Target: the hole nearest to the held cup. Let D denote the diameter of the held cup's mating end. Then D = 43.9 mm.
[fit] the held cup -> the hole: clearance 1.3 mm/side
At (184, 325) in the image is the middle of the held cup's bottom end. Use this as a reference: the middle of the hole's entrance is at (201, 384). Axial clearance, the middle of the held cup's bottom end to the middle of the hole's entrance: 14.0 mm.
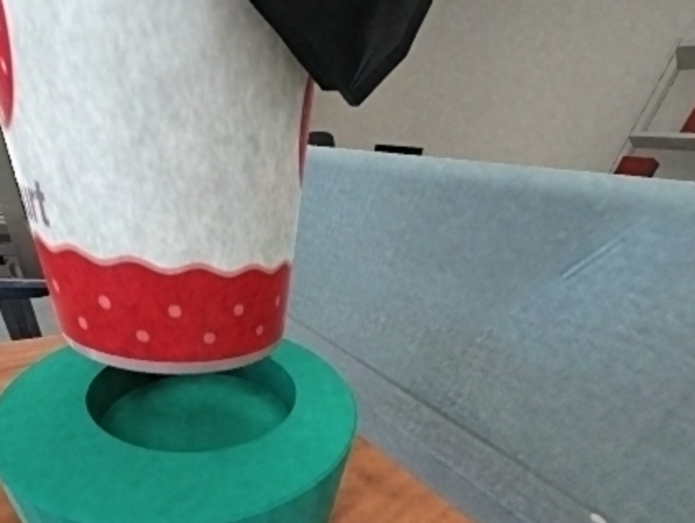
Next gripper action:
Move the held cup 2.9 mm right and 2.2 mm to the near side. Then guide it straight in.
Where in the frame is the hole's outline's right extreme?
(293, 380)
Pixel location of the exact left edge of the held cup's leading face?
(67, 322)
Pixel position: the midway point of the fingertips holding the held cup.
(161, 41)
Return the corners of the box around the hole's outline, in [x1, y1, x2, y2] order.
[85, 342, 296, 452]
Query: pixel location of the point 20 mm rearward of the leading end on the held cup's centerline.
(178, 225)
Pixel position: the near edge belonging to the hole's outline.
(206, 451)
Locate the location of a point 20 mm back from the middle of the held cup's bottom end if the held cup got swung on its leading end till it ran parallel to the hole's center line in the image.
(178, 225)
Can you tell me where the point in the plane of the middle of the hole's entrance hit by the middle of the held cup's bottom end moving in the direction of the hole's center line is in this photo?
(188, 379)
